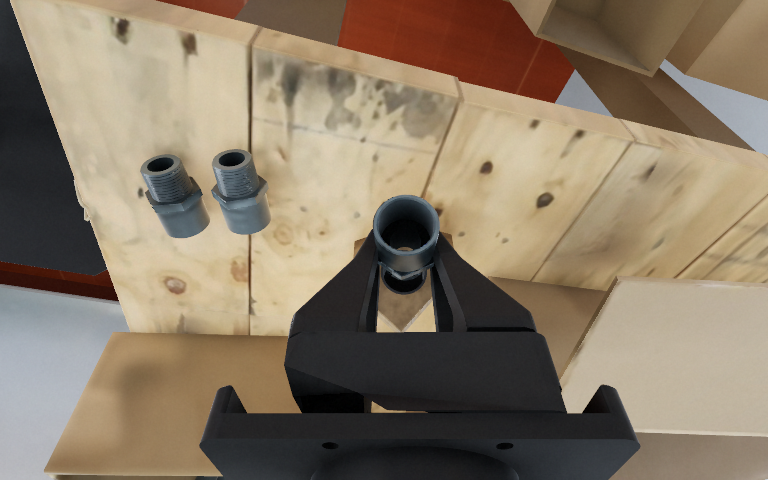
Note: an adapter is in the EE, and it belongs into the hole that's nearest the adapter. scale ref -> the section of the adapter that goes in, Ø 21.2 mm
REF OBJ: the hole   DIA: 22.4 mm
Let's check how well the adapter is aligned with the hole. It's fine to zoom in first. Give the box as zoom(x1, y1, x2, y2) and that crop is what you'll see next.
zoom(350, 200, 470, 320)
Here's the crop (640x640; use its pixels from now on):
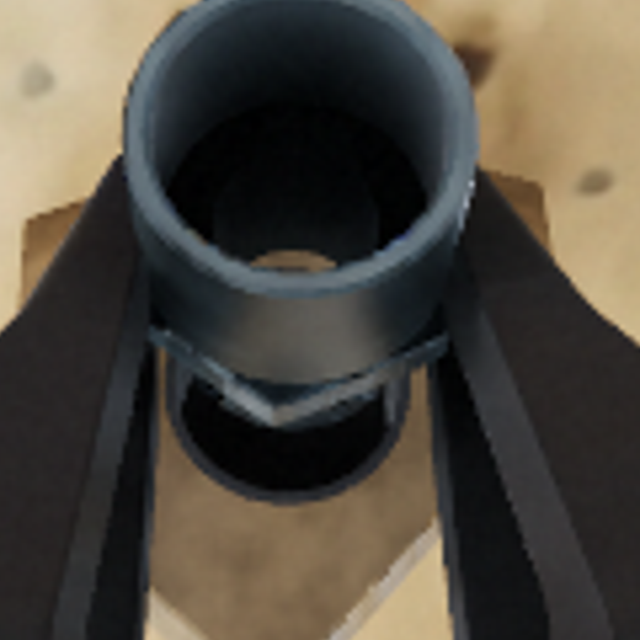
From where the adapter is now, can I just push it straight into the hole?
Not yet. Move the adapter 2.7 mm farther from the camera. Then guide it straight in.
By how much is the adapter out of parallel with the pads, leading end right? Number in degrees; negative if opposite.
0.5
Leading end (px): (291,320)
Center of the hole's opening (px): (286,383)
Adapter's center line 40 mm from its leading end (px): (299,139)
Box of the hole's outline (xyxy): [177, 280, 397, 491]
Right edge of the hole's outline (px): (397,392)
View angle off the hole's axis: 16.5°
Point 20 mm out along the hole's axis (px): (291,322)
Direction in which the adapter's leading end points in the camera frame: [0.03, 0.37, 0.93]
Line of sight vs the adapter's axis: 18.9°
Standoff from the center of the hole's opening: 29.2 mm
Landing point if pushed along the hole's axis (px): (285,409)
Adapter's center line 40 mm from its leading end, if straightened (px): (304,147)
